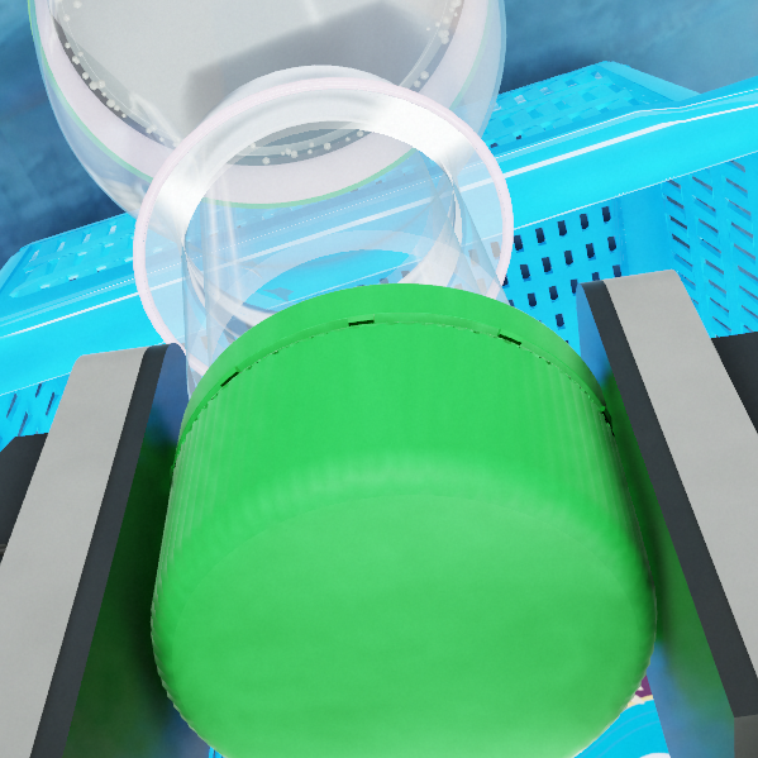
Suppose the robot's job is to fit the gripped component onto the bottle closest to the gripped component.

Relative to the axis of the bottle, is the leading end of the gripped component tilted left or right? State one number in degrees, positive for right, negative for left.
8

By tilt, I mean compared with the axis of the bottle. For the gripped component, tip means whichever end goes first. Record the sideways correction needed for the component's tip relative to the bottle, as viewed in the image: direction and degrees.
Left, 8°

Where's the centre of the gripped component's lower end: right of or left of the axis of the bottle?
Right

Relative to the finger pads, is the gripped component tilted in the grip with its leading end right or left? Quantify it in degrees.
1° right

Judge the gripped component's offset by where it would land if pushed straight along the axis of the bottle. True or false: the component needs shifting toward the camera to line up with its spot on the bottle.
True

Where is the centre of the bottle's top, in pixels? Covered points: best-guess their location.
(357, 373)

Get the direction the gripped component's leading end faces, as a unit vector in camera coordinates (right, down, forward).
[-0.02, -0.49, 0.87]

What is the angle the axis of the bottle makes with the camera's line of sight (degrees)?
39

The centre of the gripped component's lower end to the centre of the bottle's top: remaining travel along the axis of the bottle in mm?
6.4 mm

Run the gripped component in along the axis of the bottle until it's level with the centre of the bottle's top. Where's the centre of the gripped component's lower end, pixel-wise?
(381, 402)
